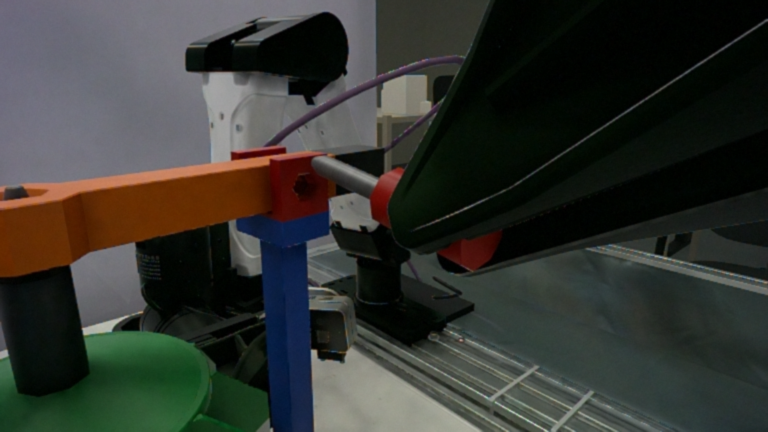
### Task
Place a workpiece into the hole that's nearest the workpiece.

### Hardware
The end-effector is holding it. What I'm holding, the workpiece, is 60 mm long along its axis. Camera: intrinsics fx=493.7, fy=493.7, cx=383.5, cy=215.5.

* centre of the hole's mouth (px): [305, 186]
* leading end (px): [315, 161]
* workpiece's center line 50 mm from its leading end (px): [446, 222]
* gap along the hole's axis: 3.7 mm
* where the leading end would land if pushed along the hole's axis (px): [307, 160]
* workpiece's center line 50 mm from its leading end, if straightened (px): [461, 187]
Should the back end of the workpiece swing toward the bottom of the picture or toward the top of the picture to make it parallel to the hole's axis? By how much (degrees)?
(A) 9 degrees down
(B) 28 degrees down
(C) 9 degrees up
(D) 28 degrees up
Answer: C
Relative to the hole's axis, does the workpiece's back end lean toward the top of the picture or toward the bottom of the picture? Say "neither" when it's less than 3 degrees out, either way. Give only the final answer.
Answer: down
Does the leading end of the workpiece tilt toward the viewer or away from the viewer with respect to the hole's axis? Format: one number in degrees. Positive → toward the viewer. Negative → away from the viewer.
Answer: -2
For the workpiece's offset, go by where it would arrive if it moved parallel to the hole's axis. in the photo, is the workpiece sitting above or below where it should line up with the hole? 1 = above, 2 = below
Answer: 1
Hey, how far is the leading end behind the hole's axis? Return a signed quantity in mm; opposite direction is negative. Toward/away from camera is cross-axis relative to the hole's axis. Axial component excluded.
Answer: -1.3
